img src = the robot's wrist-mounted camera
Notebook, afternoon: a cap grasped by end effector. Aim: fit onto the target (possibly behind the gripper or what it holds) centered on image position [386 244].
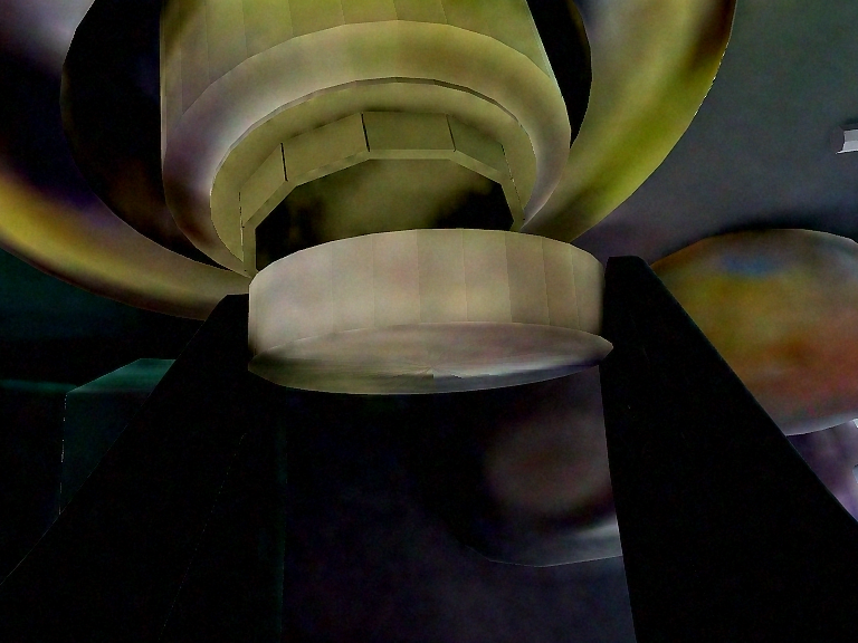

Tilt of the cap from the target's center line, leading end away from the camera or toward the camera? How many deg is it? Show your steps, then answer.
If it were straight, the cap would be seen about 62° from end-on
It's seen about 73° from end-on
Its tail end leans 73 - 62 = 11° away from the camera, so its leading end points toward the camera
=> toward, 11 degrees

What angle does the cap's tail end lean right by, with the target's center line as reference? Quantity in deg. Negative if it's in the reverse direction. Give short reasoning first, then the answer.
Leading end at [427, 296]
10 mm back along its center line: [431, 381]
If it were straight, that would be at [445, 375]
The difference has a component of 13.9 px left
At about 9.04 px/mm, that's 13.9 / 9.04 = 1.5 mm
Its tail end leans asin(1.5 / 10) = 9° that way, so its leading end points right
=> -9

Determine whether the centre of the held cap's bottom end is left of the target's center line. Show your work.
Leading end at [427, 296], target at [386, 244]
Gap along the axis ≈ 7.9 mm
Pushed straight on, it lands at [415, 239]
Its miss has a component of 29.0 px right
Scale that way ≈ 8.28 px/mm
Offset = 29.0 / 8.28 = 3.5 mm
=> no
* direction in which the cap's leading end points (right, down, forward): [-0.05, -0.97, 0.25]
